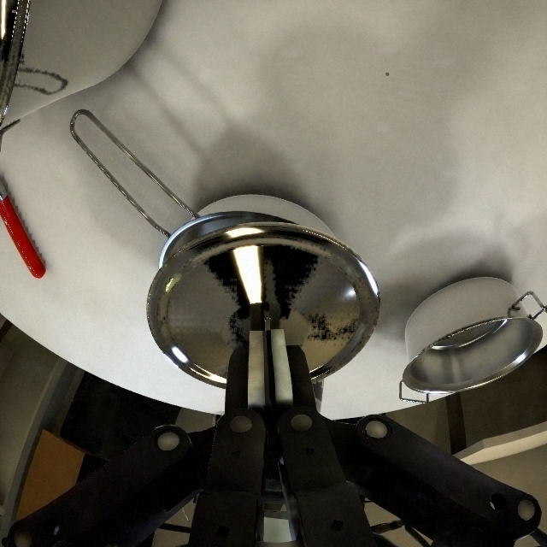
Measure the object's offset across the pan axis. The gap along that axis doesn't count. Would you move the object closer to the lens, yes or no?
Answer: No
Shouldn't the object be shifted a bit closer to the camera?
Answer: No
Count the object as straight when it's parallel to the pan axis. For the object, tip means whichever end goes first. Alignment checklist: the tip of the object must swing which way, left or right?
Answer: right
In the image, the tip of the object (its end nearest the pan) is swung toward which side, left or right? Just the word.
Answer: left
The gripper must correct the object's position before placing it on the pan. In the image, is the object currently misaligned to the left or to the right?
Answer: To the right
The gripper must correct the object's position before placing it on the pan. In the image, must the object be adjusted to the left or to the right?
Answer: To the left
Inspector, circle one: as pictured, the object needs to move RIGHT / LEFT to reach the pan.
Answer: Left
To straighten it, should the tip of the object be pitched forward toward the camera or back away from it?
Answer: The tip should be pitched forward toward the camera.
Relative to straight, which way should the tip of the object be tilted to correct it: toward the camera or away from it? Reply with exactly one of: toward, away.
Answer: toward
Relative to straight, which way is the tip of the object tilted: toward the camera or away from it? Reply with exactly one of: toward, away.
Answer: away
